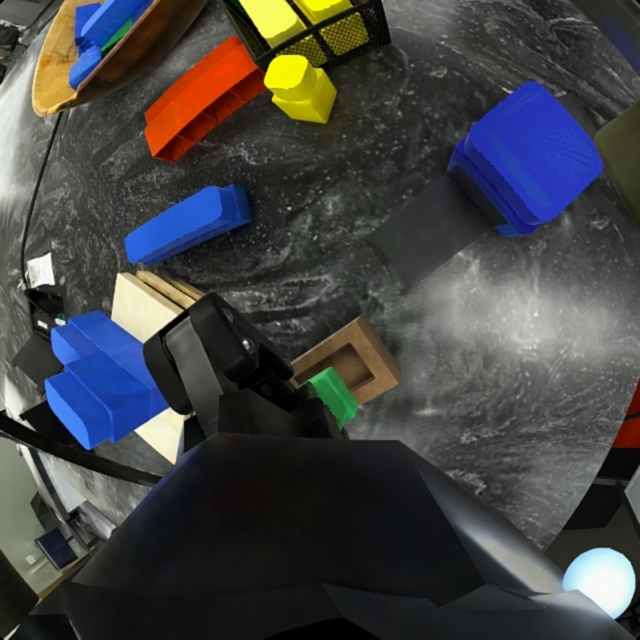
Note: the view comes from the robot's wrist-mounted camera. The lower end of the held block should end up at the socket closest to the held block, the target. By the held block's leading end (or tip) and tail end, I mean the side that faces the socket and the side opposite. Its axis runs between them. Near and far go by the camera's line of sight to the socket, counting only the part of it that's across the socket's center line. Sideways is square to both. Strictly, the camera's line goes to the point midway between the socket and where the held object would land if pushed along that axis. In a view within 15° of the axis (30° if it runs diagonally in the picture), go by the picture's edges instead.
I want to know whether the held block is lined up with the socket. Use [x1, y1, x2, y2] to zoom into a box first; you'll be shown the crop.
[230, 300, 410, 480]
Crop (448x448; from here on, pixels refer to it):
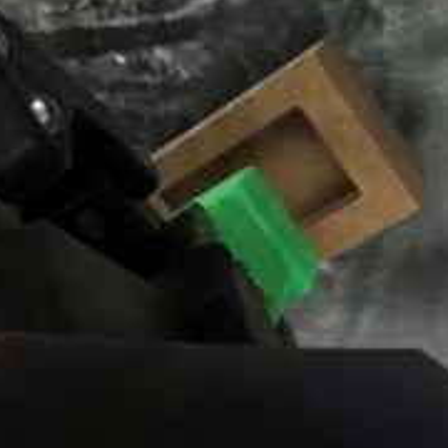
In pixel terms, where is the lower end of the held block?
x=191, y=268
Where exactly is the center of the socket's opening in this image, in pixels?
x=243, y=203
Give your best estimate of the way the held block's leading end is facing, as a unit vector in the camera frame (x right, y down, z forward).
[0.22, -0.15, 0.96]
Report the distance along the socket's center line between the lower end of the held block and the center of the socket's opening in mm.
29 mm
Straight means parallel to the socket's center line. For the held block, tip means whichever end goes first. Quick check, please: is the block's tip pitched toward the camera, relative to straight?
No
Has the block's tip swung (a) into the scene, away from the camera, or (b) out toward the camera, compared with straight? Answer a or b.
a
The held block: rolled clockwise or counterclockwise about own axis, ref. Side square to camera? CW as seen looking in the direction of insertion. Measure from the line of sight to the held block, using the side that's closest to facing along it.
clockwise
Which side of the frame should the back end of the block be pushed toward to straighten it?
Left
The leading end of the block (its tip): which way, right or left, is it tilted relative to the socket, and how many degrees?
Left, 2°
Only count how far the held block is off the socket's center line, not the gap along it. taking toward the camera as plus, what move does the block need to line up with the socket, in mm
+10 mm
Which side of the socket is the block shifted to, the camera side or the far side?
The far side, 10 mm.
